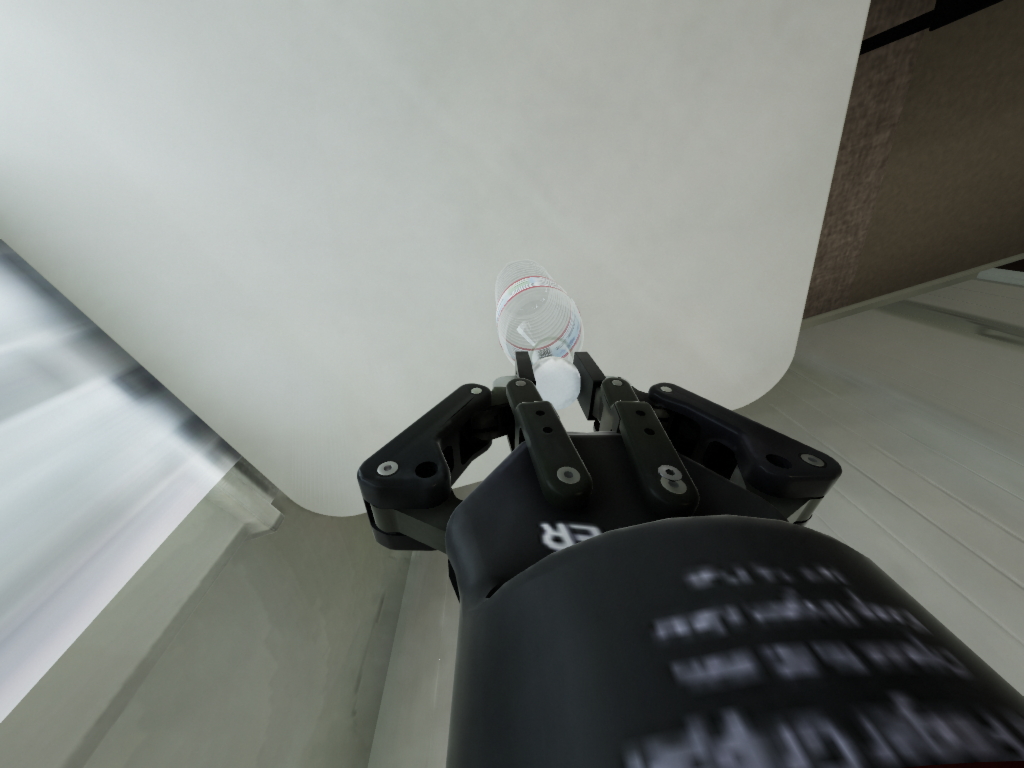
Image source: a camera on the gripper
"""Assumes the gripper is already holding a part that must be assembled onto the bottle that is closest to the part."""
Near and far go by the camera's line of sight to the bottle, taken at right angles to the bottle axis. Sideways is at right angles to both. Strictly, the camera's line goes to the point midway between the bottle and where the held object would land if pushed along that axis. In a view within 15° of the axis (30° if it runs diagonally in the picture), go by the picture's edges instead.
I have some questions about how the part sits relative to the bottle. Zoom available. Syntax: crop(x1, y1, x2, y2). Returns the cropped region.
crop(500, 310, 600, 410)
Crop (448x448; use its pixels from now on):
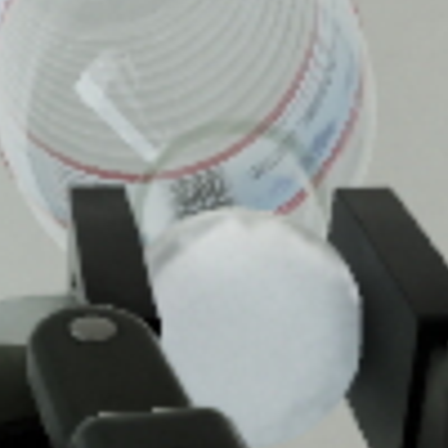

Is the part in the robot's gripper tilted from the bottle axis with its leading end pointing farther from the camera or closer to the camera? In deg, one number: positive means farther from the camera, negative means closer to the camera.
25

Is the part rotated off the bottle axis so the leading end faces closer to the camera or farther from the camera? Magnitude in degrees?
25° farther

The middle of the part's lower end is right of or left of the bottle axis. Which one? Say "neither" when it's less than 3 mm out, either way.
left

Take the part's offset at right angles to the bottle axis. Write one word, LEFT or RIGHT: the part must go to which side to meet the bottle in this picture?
RIGHT

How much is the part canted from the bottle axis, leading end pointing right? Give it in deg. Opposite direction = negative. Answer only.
-9
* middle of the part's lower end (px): (230, 324)
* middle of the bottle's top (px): (243, 247)
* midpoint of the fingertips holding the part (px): (222, 253)
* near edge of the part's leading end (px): (180, 220)
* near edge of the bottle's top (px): (216, 176)
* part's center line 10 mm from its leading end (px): (247, 331)
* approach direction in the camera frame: [-0.07, -0.52, 0.85]
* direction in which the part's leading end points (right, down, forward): [-0.06, -0.08, 0.99]
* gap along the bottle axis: 17 mm
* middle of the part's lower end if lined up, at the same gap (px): (270, 312)
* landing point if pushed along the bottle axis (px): (206, 258)
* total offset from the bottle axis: 5 mm
